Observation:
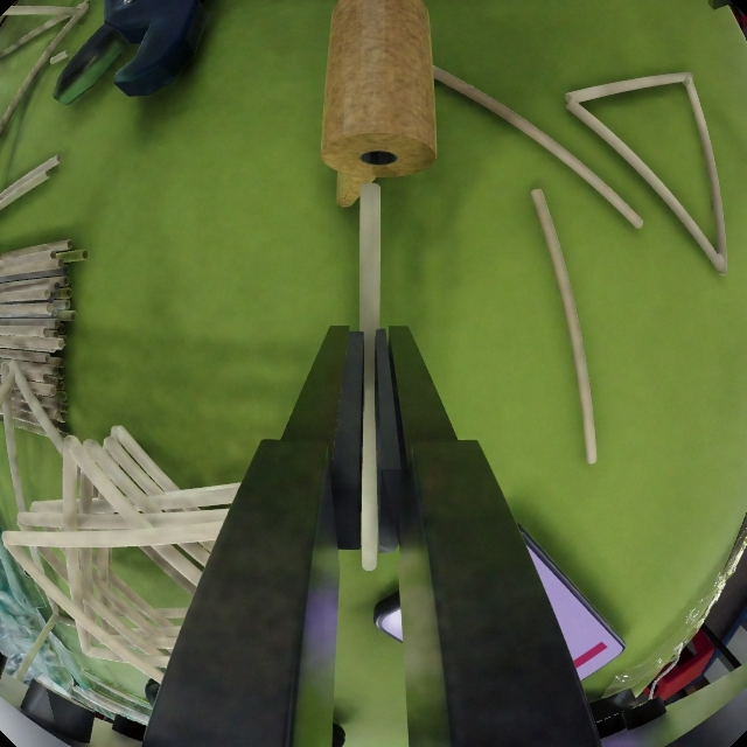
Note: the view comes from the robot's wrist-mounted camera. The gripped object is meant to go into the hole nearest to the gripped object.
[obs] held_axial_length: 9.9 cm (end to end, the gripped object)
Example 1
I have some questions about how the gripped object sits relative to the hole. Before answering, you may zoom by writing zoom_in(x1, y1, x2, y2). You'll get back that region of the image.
zoom_in(310, 100, 540, 330)
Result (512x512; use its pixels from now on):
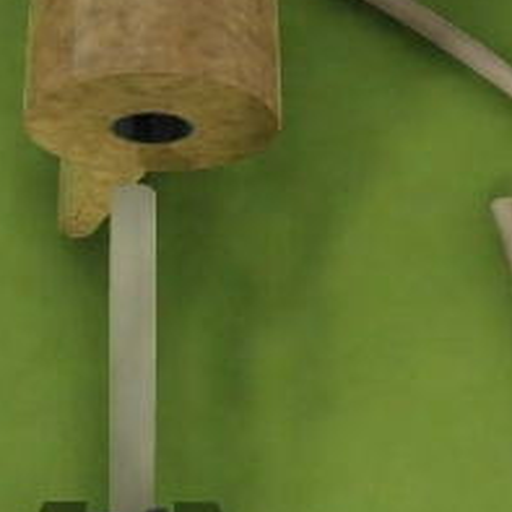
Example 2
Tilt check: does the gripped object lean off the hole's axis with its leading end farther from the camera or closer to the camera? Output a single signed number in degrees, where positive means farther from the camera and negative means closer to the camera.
-5
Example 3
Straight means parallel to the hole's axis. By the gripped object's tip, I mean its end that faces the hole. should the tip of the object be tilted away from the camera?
yes
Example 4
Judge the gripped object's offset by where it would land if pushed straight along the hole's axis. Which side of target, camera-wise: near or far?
Far.
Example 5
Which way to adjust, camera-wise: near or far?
Near.
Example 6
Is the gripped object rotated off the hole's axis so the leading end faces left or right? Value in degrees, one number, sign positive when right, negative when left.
0
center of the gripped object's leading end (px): (133, 187)
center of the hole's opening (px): (152, 128)
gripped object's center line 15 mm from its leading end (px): (132, 340)
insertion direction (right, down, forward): [0.01, -0.98, -0.18]
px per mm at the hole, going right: 11.0
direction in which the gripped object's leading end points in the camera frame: [0.01, -0.97, -0.26]
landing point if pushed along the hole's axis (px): (134, 142)
